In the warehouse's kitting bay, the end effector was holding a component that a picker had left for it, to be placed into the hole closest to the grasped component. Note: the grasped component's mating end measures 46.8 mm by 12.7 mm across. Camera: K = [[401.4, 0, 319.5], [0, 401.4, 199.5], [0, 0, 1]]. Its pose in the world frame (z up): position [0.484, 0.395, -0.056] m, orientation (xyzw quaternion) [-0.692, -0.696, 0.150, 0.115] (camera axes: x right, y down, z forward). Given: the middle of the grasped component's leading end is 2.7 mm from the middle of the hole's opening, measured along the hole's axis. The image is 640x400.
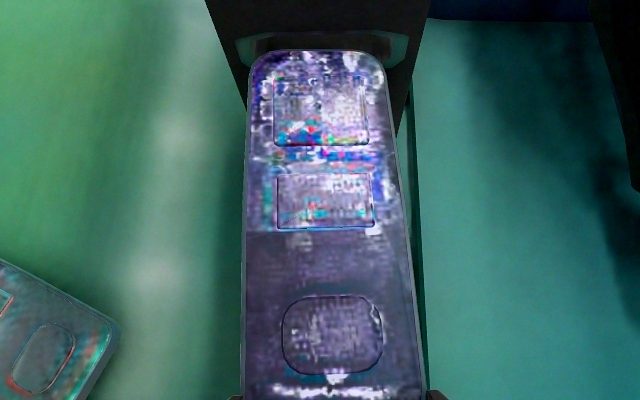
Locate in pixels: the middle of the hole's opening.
[321, 51]
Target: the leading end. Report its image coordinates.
[316, 57]
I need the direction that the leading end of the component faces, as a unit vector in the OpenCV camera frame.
[-0.04, -0.93, 0.37]
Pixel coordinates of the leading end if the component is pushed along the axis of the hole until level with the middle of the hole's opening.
[316, 51]
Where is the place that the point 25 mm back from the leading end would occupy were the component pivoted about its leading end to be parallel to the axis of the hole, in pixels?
[315, 116]
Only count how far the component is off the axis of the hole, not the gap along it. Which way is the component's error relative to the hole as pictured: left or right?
Left
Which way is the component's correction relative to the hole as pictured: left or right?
Right
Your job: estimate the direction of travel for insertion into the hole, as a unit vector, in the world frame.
[-1.00, 0.00, 0.00]
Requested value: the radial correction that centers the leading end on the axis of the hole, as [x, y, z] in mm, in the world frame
[0.0, 1.8, -0.3]
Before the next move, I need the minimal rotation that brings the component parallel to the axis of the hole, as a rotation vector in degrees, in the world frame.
[0, 0, -3]
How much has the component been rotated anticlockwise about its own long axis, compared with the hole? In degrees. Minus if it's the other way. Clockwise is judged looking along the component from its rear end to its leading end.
-5
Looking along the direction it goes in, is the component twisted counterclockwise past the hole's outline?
No.
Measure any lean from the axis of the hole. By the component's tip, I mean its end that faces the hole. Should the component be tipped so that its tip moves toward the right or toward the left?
Its tip should move toward the right.
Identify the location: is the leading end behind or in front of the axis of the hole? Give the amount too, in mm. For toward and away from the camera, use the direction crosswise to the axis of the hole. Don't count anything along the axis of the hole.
in front, 0.2 mm
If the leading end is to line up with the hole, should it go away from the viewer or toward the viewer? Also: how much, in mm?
away, 0.2 mm
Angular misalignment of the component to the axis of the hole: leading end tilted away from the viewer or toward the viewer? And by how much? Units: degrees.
0°
